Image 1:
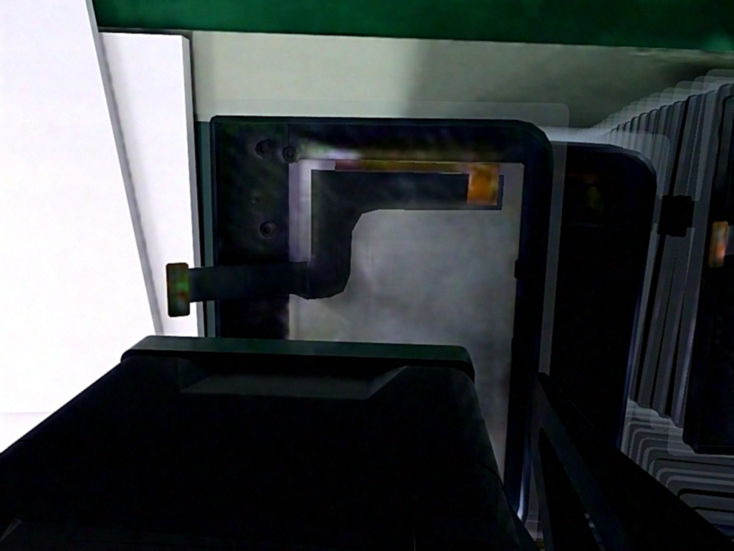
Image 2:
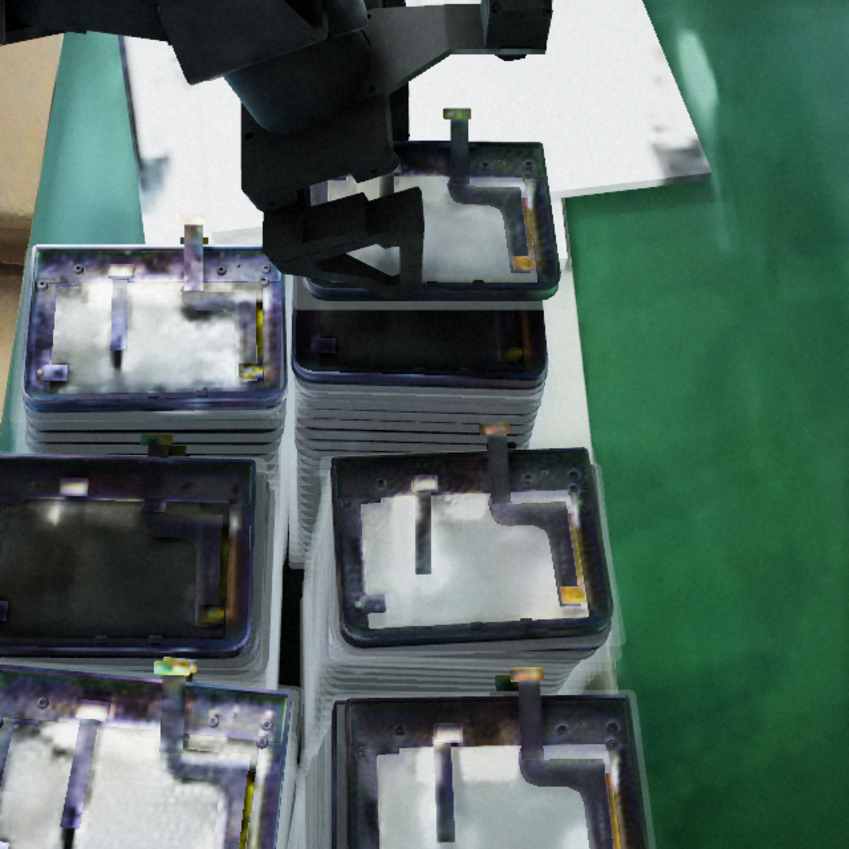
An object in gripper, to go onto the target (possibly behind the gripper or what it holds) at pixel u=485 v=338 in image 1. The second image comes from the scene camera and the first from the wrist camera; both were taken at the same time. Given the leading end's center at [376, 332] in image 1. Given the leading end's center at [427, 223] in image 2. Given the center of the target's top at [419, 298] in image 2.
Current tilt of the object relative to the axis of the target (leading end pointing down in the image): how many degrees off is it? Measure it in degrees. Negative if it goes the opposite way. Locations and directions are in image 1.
-1
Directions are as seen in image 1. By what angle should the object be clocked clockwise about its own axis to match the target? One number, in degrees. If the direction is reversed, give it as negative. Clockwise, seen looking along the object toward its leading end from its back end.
2
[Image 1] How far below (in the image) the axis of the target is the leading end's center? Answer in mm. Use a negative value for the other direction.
-5.1
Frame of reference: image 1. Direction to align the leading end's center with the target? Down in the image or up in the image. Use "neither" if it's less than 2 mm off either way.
down
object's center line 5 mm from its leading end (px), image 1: [375, 337]
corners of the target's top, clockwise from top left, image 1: [351, 132], [663, 148], [610, 529], [332, 501]
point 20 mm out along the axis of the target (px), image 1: [493, 357]
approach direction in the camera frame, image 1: [0.09, -0.17, 0.98]
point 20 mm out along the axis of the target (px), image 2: [423, 273]
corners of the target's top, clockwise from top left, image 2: [294, 218], [537, 229], [551, 382], [290, 374]
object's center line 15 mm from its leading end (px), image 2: [430, 204]
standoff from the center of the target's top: 15.1 mm
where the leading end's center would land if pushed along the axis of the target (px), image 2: [424, 243]
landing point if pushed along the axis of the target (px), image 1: [379, 320]
